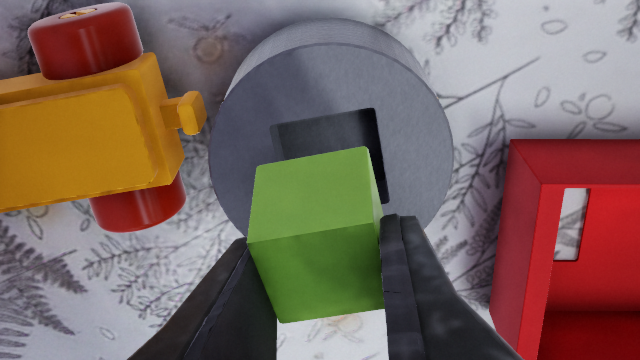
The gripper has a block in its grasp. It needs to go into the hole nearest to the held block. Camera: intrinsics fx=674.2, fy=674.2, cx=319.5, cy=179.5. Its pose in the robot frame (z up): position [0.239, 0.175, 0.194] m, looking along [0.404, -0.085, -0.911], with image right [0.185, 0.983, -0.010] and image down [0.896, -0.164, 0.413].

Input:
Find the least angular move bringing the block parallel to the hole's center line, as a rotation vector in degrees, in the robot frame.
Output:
[-2, -14, 0]
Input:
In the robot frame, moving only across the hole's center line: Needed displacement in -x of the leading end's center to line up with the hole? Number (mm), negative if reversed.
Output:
-2.4
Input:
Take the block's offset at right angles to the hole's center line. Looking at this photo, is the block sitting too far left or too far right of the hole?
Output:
It's sitting too far left.
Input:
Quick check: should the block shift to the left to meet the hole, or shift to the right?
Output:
It should shift to the right.
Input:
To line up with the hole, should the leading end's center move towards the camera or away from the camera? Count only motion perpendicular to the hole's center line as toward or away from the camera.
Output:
away
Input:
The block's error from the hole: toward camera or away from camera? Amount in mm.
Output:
Toward camera, 2.1 mm.
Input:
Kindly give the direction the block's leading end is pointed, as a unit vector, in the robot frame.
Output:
[-0.24, 0.04, -0.97]
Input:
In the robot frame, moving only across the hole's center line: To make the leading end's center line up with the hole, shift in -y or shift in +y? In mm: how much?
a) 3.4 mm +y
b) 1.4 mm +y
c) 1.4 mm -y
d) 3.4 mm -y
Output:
b
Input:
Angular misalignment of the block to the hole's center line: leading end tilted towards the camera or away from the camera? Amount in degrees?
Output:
14° towards
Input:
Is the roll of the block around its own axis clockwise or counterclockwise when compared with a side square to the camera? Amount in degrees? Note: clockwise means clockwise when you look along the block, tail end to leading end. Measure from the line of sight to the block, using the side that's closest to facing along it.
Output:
13° counterclockwise
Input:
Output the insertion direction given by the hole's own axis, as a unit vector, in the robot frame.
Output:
[0.00, 0.00, -1.00]
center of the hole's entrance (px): [330, 165]
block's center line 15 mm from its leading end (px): [323, 242]
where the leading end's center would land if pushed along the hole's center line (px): [323, 157]
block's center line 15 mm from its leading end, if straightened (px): [323, 228]
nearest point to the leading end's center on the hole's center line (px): [331, 205]
